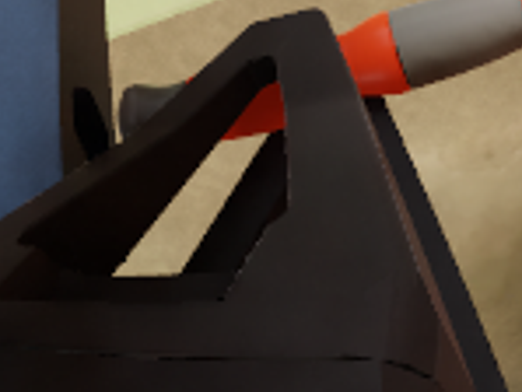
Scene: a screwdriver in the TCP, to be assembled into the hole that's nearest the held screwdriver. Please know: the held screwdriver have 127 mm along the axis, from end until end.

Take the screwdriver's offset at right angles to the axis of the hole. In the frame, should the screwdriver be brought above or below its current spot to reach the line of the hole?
Above
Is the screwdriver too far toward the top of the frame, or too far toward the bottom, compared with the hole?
Too far toward the bottom
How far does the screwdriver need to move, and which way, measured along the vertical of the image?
2.3 mm toward the top
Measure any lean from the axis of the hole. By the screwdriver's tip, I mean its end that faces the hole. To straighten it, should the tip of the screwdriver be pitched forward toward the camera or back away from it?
The tip should be pitched forward toward the camera.
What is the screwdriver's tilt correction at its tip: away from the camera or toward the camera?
The tip needs 12° toward the camera.
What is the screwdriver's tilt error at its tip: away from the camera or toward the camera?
The tip is off by 12° away from the camera.
